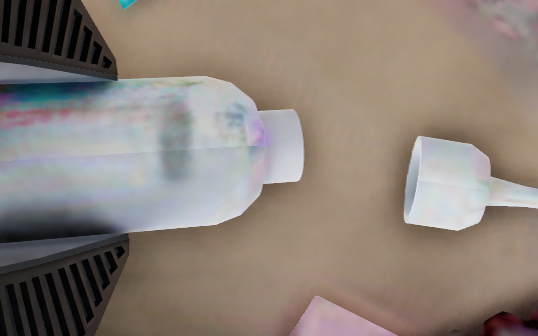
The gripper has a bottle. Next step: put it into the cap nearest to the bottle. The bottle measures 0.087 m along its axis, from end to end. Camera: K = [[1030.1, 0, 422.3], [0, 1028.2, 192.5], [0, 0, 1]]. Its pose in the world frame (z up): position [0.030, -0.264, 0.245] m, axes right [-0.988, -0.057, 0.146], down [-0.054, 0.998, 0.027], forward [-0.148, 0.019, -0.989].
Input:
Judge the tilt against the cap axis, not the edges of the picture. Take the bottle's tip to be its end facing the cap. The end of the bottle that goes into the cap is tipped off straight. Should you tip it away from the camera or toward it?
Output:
toward
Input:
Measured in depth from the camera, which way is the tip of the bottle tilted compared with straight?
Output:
Away from the camera
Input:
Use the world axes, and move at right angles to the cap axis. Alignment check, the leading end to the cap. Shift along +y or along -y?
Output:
+y
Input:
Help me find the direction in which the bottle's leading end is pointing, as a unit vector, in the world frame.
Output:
[-0.97, -0.13, -0.22]
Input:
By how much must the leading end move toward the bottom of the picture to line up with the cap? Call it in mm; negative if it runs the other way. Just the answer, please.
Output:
3.4
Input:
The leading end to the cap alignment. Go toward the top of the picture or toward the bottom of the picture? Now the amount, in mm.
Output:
down, 3.4 mm
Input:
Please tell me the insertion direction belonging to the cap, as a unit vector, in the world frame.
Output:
[-1.00, 0.10, 0.00]
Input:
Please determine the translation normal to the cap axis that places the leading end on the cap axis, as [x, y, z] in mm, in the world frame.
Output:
[0.3, 3.3, -6.5]
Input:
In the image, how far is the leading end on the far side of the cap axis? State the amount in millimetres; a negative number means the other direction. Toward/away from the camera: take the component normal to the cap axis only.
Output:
-6.5
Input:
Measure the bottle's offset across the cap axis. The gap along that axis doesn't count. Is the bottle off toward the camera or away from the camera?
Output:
toward the camera
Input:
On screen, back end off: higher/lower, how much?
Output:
Lower, 12°
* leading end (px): (294, 145)
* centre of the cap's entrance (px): (412, 179)
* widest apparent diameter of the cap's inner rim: 74 px
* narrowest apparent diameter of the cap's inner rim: 10 px
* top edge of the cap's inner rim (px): (418, 142)
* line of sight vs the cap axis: 82°
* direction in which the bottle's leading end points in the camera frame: [0.93, -0.08, 0.36]
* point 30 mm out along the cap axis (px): (278, 158)
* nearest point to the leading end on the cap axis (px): (291, 160)
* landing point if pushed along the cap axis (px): (418, 164)
